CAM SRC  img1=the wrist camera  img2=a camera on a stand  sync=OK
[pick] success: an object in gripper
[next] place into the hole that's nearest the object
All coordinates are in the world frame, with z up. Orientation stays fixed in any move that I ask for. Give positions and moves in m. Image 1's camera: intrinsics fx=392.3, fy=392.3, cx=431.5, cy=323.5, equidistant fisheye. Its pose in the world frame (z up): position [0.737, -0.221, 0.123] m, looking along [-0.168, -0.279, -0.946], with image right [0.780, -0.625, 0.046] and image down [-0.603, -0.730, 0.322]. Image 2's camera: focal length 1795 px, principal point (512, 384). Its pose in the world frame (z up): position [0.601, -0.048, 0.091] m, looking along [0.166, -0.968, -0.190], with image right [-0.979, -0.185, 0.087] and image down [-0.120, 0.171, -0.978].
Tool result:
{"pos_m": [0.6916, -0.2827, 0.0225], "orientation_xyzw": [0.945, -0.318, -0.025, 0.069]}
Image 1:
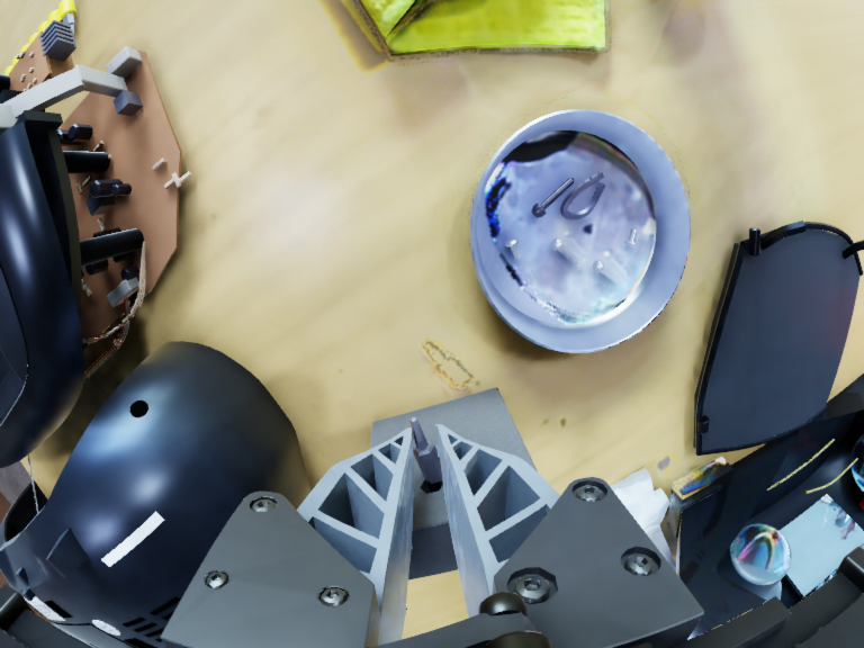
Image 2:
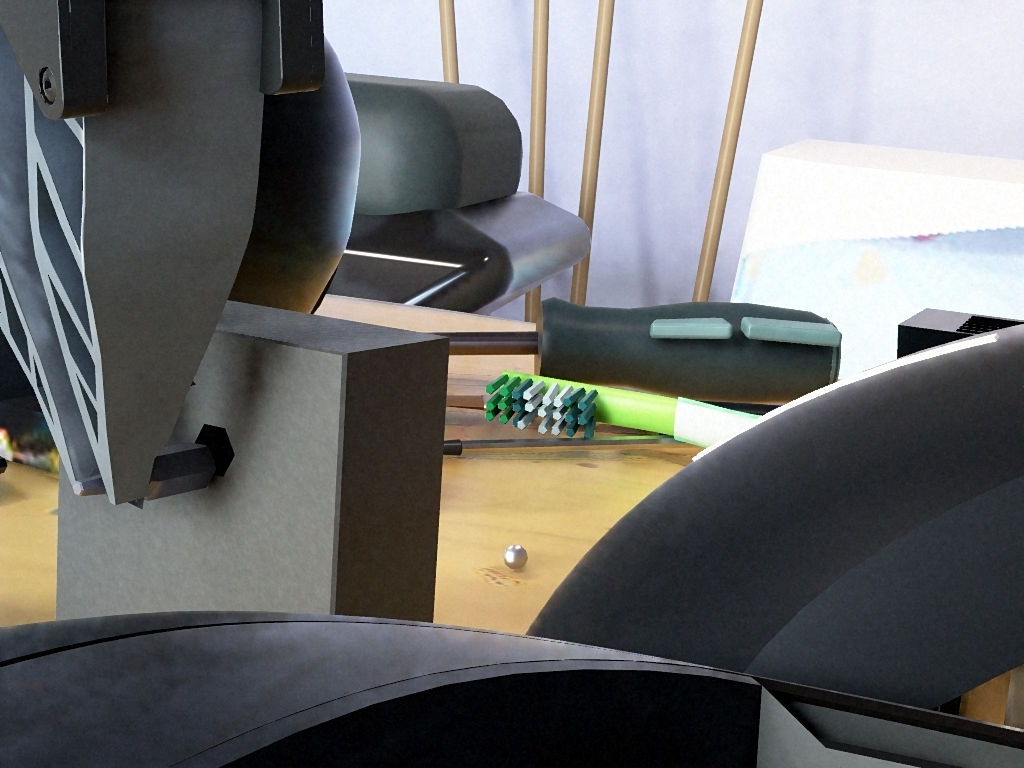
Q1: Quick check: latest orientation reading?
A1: [0.945, -0.318, -0.025, 0.069]
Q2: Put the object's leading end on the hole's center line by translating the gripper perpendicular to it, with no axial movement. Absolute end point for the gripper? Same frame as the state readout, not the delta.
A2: [0.6901, -0.2821, 0.0248]
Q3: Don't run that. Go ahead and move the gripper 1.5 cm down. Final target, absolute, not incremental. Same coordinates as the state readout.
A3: [0.6916, -0.2827, 0.0075]
